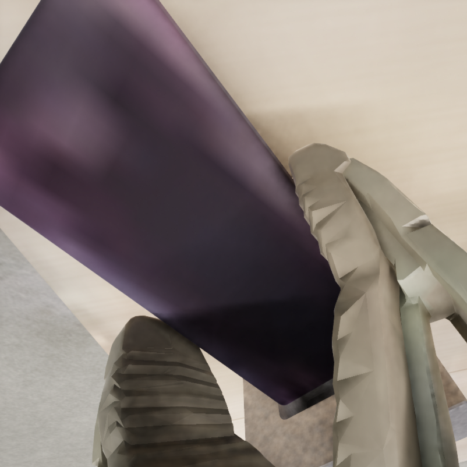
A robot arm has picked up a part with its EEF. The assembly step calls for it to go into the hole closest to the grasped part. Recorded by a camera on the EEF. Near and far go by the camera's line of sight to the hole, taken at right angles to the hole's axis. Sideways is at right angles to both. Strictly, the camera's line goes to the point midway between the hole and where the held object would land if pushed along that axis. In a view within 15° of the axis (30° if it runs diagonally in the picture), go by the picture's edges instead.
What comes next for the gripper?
Tilt the part's back end 9.0° towards the camera, pivoting on its leading end. Shift the part 7.0 mm down in the image and 7.6 mm away from the camera. Then slide it straight in.
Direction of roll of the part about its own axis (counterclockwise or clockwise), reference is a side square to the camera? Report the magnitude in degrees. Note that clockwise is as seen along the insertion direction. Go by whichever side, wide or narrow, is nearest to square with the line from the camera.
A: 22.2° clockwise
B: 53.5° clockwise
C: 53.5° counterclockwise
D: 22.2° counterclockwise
A
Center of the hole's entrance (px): (329, 373)
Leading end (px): (336, 359)
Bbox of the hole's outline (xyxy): [275, 324, 398, 422]
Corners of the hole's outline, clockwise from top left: (275, 383), (378, 324), (398, 360), (280, 422)
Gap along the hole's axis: 12.4 mm
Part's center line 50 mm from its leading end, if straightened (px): (267, 293)
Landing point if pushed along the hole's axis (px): (349, 370)
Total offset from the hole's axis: 10.4 mm
